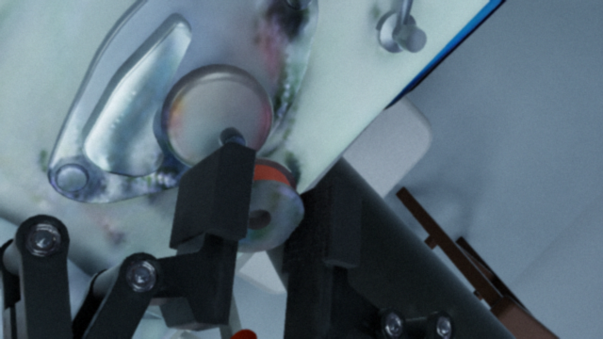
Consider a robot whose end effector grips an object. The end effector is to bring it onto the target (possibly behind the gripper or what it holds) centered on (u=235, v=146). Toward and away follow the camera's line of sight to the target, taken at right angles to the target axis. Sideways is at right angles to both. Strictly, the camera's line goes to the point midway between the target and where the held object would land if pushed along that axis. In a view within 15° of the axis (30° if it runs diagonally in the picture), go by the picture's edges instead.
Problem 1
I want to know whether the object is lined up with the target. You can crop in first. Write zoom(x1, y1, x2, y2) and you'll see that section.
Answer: zoom(180, 90, 360, 270)
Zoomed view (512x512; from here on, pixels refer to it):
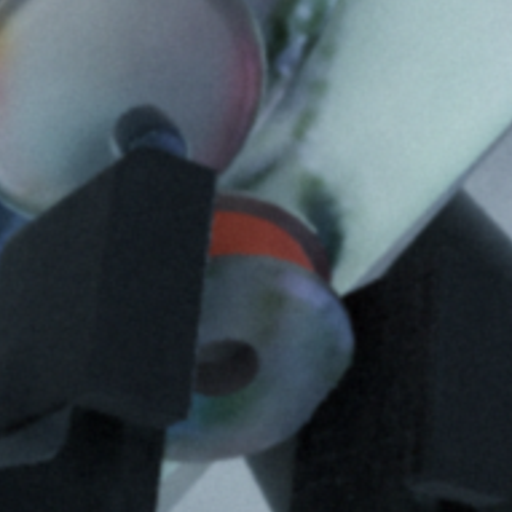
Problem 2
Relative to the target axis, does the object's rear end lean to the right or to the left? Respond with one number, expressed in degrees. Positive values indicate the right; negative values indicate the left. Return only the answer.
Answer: -11
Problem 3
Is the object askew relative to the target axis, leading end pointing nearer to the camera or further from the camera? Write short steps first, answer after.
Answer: If it were straight, the object would be seen about 34° from end-on
It's seen about 42° from end-on
Its rear end leans 42 - 34 = 8° further from the camera, so its leading end points nearer to the camera
Answer: nearer
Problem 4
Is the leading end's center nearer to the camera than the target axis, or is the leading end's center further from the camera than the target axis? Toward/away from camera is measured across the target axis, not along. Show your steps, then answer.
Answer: Leading end at [200, 291], target at [156, 158]
Gap along the axis ≈ 5.2 mm
Pushed straight on, it lands at [182, 261]
Its miss has a component of 102.8 px further from the camera
Scale that way ≈ 10.55 px/mm
Offset = 102.8 / 10.55 = 9.7 mm
Answer: further
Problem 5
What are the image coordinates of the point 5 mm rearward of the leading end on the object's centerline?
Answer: [209, 333]
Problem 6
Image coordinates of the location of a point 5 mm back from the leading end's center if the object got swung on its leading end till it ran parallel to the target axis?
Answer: [217, 322]
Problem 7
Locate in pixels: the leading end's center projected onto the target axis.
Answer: [173, 186]
